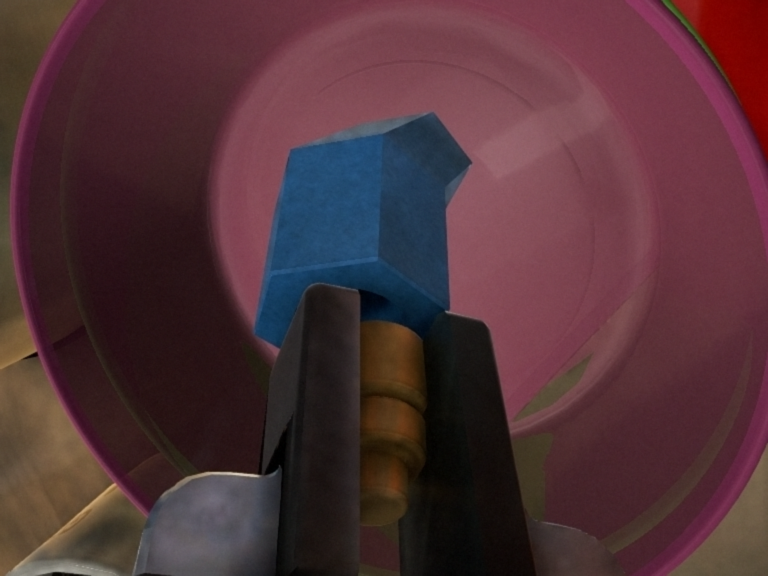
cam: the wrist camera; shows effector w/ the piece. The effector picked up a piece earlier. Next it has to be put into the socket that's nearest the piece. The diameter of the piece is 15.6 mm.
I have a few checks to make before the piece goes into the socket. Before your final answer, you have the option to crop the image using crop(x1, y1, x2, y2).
crop(170, 176, 570, 576)
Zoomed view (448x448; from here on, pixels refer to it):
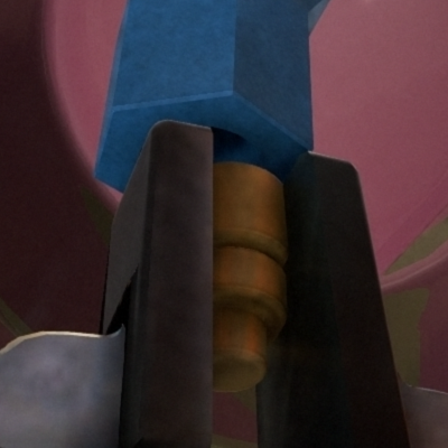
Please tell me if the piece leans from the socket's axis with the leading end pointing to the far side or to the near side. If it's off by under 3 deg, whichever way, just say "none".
far side
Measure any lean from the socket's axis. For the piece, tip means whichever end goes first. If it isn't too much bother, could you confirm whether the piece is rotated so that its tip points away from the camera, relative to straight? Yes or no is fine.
Yes
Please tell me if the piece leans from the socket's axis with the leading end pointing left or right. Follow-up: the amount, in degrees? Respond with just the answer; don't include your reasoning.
1 deg left
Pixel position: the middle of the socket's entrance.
[200, 165]
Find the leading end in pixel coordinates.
[228, 201]
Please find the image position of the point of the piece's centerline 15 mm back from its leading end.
[228, 301]
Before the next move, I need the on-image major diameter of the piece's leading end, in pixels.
120
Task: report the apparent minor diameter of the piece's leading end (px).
81
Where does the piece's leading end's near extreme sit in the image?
[231, 158]
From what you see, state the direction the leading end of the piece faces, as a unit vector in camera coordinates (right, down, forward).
[-0.01, -0.68, 0.73]
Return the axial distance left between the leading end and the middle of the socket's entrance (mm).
5
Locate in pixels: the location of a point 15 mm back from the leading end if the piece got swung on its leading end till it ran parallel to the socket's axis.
[224, 310]
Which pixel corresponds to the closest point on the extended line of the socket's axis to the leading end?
[197, 200]
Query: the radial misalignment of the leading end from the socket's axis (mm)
4
